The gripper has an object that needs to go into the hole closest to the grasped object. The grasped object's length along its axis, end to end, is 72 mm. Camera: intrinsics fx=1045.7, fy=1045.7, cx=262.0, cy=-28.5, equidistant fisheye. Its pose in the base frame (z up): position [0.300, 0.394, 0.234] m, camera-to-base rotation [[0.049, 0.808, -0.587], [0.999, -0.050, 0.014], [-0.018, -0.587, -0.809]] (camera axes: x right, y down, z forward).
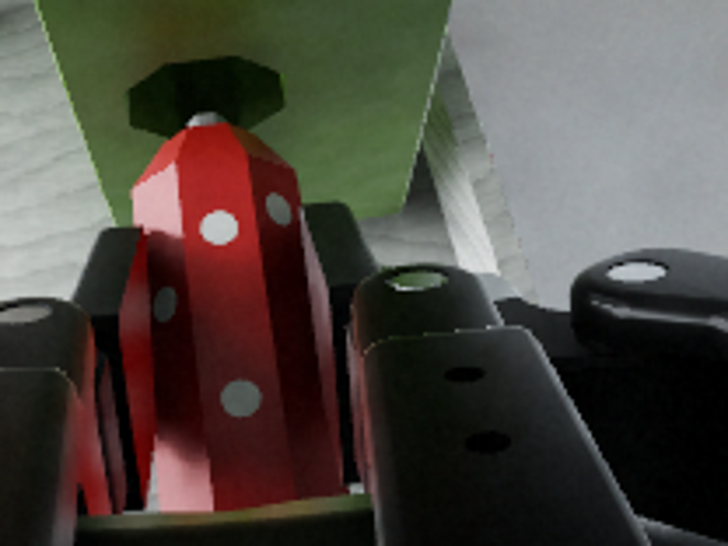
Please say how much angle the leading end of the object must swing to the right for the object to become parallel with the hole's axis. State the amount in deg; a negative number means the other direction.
0
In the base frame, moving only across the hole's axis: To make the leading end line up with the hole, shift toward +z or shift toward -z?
+z
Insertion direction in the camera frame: [-0.13, -0.80, 0.58]
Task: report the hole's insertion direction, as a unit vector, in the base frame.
[-1.00, -0.08, 0.00]
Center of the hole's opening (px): x=205, y=101
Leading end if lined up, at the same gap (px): x=206, y=109
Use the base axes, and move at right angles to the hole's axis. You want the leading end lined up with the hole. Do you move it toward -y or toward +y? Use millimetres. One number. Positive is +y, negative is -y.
+0.2
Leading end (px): x=206, y=121
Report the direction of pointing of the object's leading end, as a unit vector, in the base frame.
[-1.00, -0.08, -0.05]
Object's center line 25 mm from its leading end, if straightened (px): x=227, y=285
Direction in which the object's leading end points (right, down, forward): [-0.13, -0.77, 0.62]
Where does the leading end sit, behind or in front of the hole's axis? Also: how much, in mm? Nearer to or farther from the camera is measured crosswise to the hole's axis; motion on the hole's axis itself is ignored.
Behind, 3.3 mm
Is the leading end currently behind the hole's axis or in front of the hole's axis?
Behind
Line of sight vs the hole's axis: 61°
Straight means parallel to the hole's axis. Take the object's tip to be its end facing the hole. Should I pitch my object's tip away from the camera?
No.
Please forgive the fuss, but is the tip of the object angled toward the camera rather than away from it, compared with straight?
No
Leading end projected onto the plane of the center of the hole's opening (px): x=205, y=112
